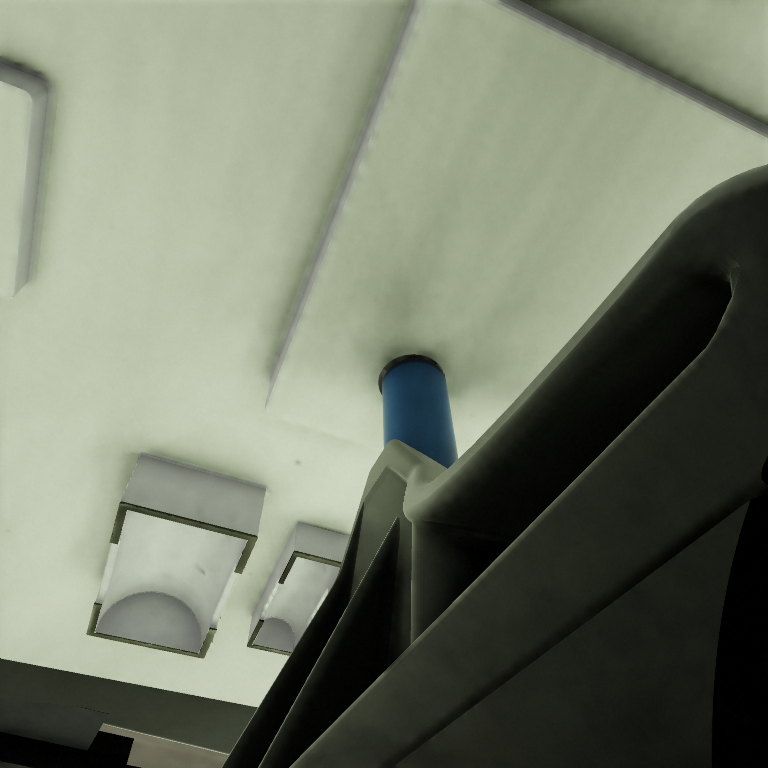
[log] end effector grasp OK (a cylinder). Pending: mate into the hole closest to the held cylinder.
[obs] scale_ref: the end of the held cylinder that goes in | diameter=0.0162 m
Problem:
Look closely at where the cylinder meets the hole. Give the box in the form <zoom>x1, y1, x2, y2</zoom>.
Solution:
<zoom>350, 320, 490, 460</zoom>
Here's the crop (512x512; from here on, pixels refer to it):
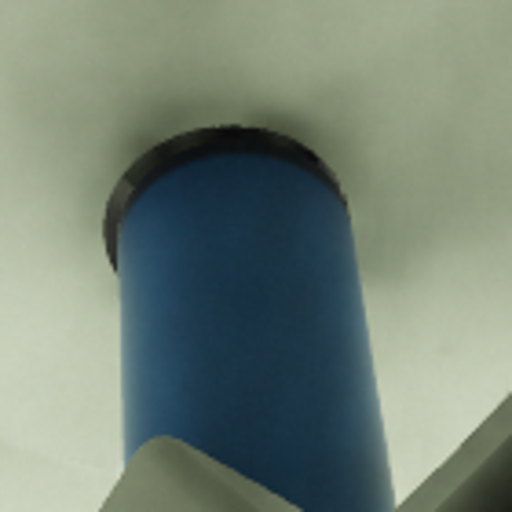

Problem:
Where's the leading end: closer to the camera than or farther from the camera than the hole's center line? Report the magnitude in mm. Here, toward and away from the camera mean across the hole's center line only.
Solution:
0 mm

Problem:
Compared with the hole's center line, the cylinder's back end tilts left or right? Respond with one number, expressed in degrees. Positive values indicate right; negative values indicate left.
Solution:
0

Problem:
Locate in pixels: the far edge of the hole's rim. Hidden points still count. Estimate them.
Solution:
(235, 326)

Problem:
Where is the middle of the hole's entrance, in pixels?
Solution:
(226, 230)

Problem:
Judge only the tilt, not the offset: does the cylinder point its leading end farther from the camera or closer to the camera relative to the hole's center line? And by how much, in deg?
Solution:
0 degrees

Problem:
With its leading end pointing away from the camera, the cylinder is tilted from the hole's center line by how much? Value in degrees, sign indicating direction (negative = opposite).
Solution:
0

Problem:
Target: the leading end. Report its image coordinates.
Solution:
(234, 233)

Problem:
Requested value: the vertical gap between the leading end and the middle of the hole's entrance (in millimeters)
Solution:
0

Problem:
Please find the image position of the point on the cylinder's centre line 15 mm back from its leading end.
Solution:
(245, 369)

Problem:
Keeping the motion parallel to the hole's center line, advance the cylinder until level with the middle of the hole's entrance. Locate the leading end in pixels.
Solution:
(233, 229)

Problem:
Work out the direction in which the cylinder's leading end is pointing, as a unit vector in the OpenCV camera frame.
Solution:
[-0.01, -0.58, 0.81]

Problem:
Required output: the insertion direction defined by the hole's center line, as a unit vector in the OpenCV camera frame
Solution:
[-0.02, -0.58, 0.81]

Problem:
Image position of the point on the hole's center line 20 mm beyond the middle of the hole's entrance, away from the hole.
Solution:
(243, 417)
